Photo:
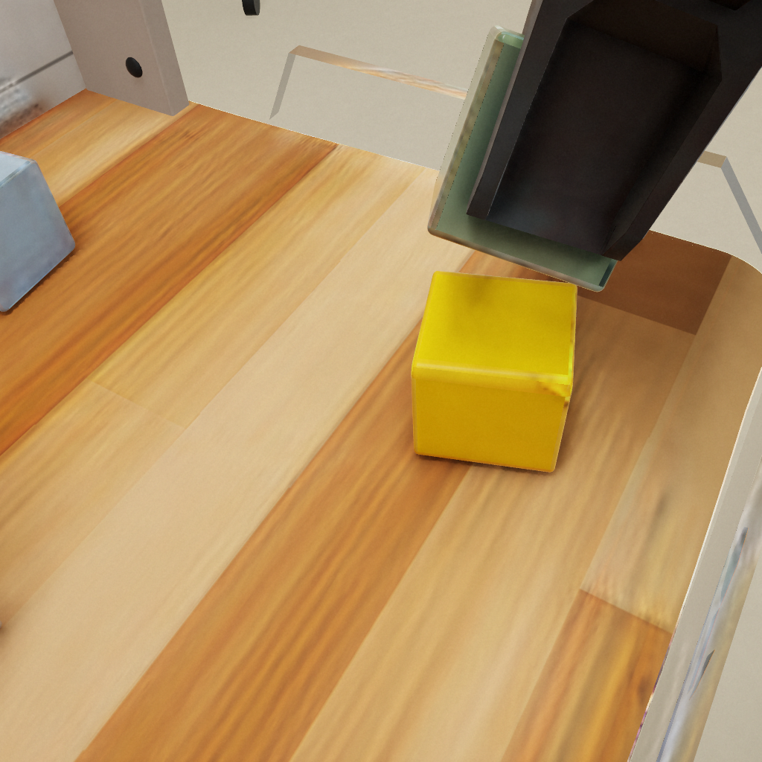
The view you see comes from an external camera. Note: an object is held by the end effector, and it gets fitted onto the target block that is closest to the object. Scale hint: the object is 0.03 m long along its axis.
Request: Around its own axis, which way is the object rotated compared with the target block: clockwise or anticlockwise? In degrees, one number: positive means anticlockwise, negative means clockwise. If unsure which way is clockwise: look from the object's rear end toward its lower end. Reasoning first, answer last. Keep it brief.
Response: Across its lower end, its midline runs from [428, 211] to [588, 266]
Matched to the target block, that would run from [428, 210] to [589, 268]
So it's rolled about 3° anticlockwise
So: 3
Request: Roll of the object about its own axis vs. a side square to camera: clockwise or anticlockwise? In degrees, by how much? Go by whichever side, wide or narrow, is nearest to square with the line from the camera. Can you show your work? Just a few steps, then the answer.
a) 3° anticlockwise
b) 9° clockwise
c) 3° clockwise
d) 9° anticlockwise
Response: Across its lower end, its midline runs from [428, 211] to [588, 266]
Square to the camera, that would run from [430, 208] to [589, 270]
So it's rolled about 9° anticlockwise
So: d
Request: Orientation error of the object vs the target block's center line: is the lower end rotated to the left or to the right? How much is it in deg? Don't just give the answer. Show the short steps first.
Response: Lower end at [509, 239]
10 mm back along its center line: [532, 183]
If it were straight, that would be at [513, 190]
The difference has a component of 17.9 px to the right
At about 6.17 px/mm, that's 17.9 / 6.17 = 2.9 mm
Its rear end leans asin(2.9 / 10) = 17° that way, so its lower end points to the left
So: Left, 17°
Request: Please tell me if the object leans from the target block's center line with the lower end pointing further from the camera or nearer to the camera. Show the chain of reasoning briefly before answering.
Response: If it were straight, the object would be seen about 51° from end-on
It's seen about 76° from end-on
Its rear end leans 76 - 51 = 25° further from the camera, so its lower end points nearer to the camera
So: Nearer
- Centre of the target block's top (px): [498, 321]
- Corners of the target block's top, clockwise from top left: [433, 266], [579, 279], [574, 385], [409, 366]
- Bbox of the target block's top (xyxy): [409, 266, 579, 385]
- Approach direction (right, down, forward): [0.05, 0.65, 0.76]
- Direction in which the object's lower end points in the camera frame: [-0.31, 0.83, 0.46]
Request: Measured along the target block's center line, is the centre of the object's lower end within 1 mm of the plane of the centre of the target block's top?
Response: No
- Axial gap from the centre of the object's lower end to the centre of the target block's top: 19.9 mm
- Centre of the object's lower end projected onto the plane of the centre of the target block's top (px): [501, 320]
